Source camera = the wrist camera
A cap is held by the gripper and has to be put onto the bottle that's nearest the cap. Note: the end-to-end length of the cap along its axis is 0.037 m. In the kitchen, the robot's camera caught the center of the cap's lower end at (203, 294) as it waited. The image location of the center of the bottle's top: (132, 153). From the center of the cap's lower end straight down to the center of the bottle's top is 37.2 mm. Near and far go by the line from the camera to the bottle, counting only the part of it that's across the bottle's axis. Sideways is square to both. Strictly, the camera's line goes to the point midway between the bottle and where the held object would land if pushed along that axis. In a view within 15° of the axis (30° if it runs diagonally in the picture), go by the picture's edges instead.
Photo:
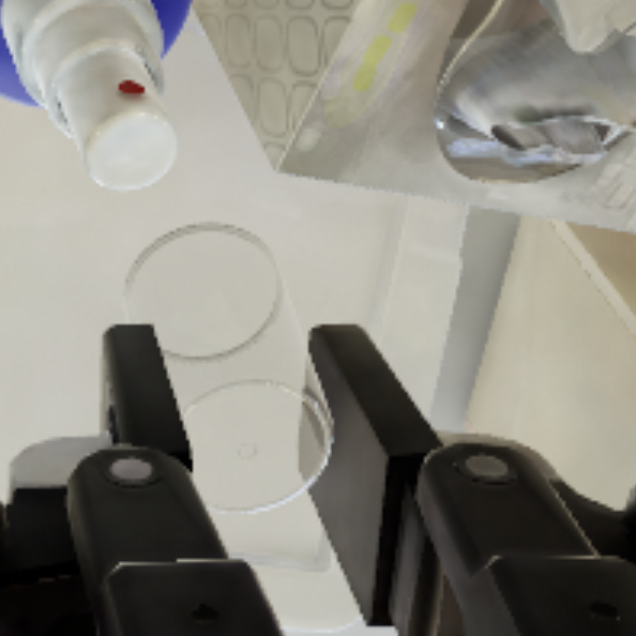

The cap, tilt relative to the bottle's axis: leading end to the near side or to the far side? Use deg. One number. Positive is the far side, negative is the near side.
13
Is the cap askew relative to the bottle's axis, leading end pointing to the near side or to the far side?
Far side
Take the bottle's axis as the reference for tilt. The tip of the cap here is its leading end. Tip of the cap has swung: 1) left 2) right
2
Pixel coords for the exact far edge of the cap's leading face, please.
(227, 356)
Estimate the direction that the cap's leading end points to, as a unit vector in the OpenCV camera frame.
[-0.03, -0.53, 0.85]
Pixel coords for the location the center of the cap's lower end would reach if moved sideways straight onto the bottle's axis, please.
(192, 300)
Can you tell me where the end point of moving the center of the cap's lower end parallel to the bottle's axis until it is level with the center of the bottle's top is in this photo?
(142, 148)
